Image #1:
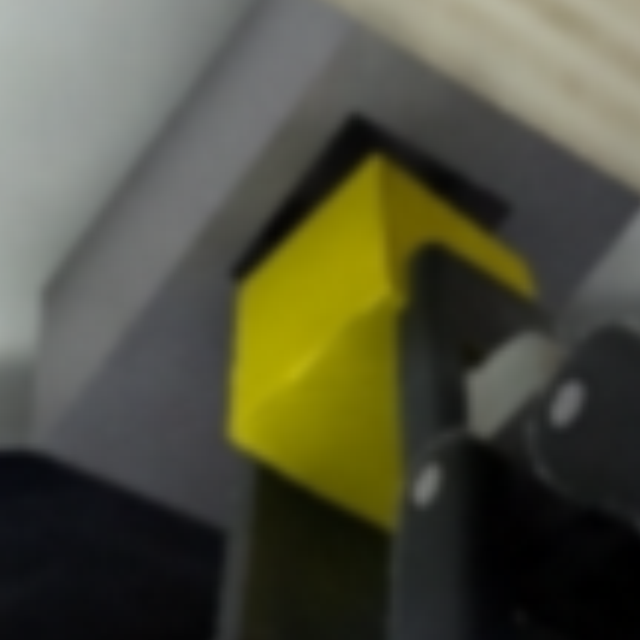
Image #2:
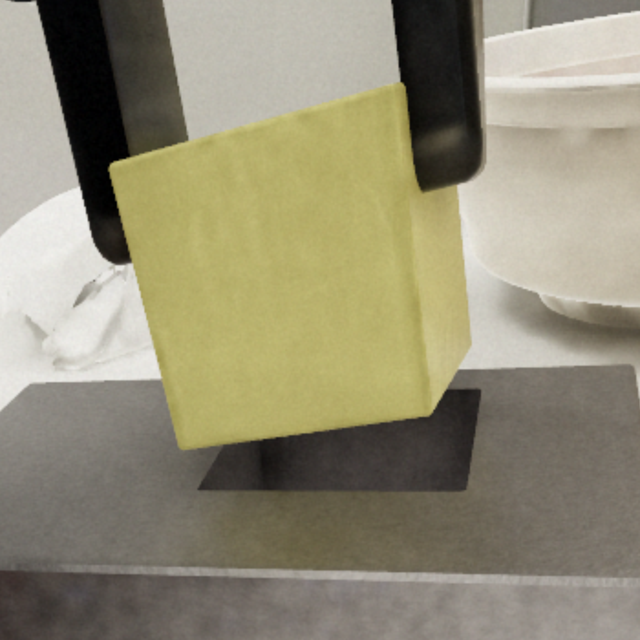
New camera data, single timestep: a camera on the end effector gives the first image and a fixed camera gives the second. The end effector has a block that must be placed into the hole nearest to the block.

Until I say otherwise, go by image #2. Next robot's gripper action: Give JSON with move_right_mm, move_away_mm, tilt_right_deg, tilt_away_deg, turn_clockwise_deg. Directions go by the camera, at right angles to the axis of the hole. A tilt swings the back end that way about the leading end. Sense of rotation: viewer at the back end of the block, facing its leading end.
{"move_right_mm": 1.8, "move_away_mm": 1.2, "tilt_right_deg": 7, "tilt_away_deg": -7, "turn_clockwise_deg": -4}
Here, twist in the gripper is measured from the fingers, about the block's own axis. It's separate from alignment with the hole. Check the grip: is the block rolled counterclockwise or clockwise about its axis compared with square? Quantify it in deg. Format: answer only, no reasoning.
Clockwise, 5°
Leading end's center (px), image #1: (383, 274)
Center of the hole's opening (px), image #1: (373, 241)
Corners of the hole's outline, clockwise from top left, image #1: (353, 110), (515, 207), (392, 361), (227, 276)
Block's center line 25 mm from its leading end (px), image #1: (395, 397)
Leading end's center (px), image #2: (331, 397)
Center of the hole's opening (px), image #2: (347, 436)
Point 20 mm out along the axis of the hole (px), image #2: (341, 267)
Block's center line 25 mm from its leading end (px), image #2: (294, 167)
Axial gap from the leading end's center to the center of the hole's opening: 6 mm
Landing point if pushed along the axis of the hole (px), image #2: (333, 441)
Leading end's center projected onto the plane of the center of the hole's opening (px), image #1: (375, 253)
